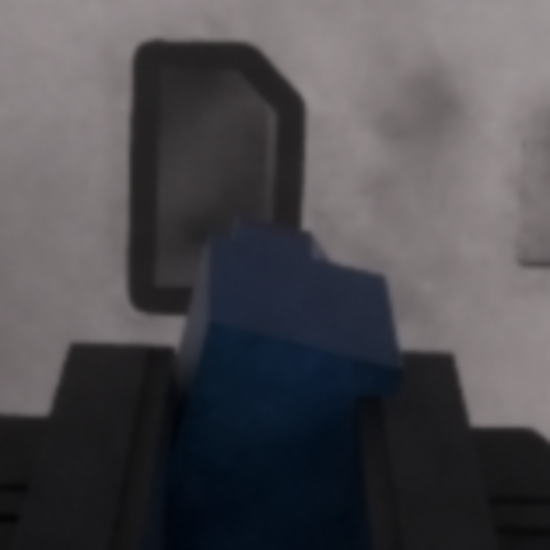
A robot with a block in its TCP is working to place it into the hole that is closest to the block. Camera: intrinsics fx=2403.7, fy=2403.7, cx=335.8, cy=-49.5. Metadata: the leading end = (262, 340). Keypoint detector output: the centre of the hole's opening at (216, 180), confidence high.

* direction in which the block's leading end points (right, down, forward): [-0.02, -0.20, 0.98]
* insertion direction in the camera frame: [-0.09, -0.21, 0.97]
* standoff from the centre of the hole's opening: 28 mm
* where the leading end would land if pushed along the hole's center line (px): (242, 220)
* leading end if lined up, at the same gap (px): (233, 294)
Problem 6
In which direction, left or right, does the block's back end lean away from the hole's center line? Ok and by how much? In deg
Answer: 3.7 degrees left
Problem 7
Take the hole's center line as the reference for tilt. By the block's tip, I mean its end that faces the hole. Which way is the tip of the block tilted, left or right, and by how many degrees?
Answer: Right, 3.7 degrees
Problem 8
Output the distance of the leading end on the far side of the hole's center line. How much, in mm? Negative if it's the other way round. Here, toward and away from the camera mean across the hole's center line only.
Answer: 4
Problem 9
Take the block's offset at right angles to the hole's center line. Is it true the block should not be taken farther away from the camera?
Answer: Yes
